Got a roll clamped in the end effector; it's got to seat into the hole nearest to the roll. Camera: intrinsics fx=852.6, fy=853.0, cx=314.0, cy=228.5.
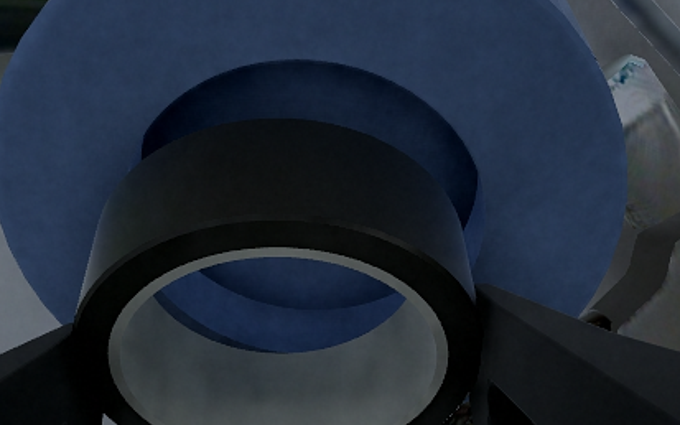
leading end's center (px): (280, 265)
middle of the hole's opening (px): (303, 225)
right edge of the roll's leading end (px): (459, 276)
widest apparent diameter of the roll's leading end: 368 px
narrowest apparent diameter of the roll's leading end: 259 px
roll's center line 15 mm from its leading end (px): (279, 349)
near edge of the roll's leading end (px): (300, 116)
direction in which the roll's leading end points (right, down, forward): [-0.02, -0.68, 0.73]
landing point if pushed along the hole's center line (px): (284, 238)
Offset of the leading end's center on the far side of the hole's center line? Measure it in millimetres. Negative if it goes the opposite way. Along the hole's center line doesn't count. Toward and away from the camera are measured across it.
3
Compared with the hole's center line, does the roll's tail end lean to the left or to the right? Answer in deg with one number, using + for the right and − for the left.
5
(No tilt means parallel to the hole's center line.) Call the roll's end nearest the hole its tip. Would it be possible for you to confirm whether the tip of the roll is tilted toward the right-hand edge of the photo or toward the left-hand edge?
It is tilted toward the left-hand edge.
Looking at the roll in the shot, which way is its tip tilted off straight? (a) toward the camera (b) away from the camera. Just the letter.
a
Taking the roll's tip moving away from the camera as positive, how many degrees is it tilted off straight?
-6°
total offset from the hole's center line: 4 mm
